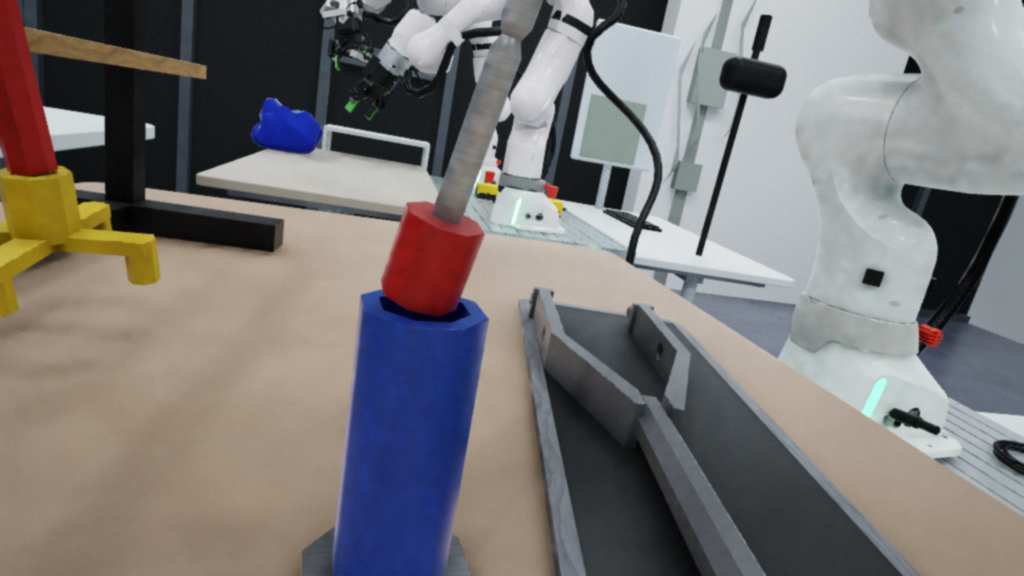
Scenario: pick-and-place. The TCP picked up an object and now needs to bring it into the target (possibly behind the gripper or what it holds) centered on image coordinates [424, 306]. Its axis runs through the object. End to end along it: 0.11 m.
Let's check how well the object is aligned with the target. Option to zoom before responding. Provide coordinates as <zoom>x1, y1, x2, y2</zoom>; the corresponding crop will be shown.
<zoom>250, 80, 580, 410</zoom>
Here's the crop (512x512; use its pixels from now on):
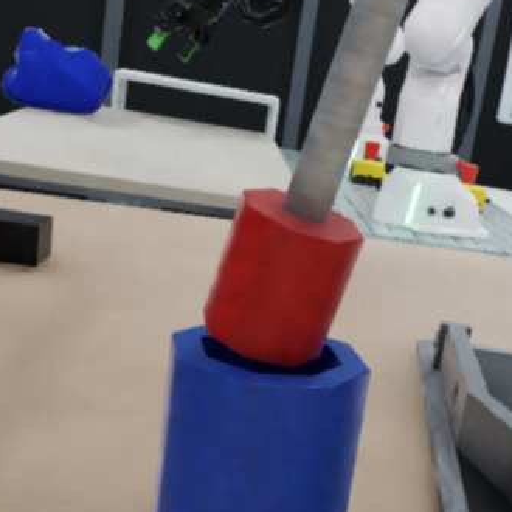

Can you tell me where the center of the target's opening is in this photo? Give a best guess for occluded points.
(271, 351)

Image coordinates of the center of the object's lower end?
(260, 335)

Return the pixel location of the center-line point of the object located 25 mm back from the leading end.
(313, 189)

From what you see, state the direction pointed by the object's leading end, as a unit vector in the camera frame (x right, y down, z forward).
[-0.37, 0.87, 0.34]

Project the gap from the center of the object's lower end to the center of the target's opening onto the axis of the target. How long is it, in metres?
0.0028 m

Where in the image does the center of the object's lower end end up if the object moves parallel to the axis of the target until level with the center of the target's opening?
(258, 352)

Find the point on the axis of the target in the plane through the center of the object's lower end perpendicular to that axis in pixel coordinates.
(273, 334)

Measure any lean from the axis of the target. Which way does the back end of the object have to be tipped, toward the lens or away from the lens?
Away from the lens

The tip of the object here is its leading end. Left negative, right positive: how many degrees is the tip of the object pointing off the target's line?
-11°

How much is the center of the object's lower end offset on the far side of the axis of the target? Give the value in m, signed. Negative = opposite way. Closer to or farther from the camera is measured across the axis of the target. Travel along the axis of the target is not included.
-0.0016

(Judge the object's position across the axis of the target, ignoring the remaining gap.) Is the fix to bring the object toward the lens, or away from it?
Away from the lens, 1.6 mm.

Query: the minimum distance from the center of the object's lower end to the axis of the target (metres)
0.0026

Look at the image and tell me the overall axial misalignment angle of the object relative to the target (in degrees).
13
